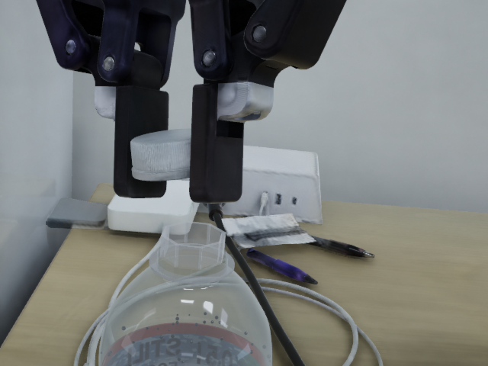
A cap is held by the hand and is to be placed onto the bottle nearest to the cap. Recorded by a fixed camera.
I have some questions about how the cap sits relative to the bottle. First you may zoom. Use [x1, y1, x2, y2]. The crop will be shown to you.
[100, 120, 290, 310]
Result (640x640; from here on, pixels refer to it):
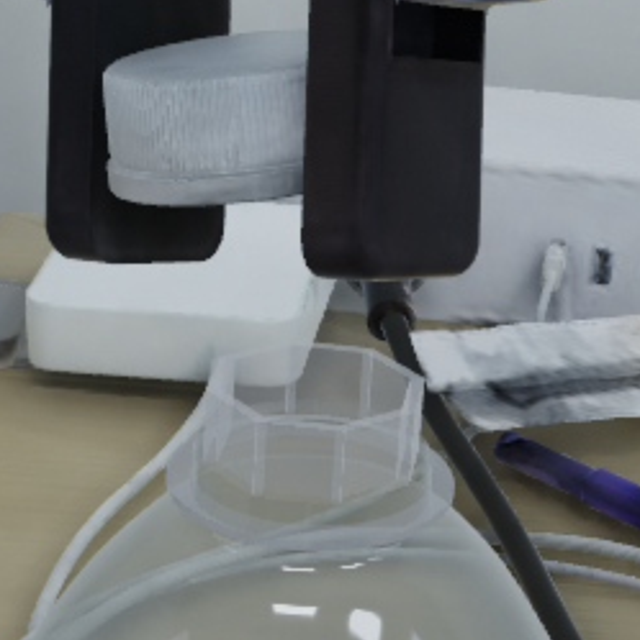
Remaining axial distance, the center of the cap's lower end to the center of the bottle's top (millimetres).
24.7 mm
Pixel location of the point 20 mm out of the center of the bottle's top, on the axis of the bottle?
(327,205)
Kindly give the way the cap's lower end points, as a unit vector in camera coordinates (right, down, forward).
[0.10, 0.97, 0.23]
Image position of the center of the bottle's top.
(316,383)
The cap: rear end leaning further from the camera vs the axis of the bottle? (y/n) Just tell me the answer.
yes
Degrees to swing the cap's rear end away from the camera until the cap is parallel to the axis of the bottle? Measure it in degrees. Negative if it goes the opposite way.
-7
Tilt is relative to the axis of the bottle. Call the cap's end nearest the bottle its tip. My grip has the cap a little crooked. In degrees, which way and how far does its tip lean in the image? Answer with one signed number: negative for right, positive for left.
-10°
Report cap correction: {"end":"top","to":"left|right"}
{"end":"top","to":"right"}
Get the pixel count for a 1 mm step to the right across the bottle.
9.6
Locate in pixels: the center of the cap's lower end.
(254,172)
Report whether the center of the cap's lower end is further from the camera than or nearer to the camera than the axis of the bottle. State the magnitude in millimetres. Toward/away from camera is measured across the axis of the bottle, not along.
nearer, 4.4 mm
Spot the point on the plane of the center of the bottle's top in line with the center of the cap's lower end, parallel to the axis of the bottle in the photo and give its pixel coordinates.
(243,397)
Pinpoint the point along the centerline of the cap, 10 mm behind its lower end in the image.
(242,73)
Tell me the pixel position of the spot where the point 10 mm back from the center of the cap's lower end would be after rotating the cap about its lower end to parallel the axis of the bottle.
(259,76)
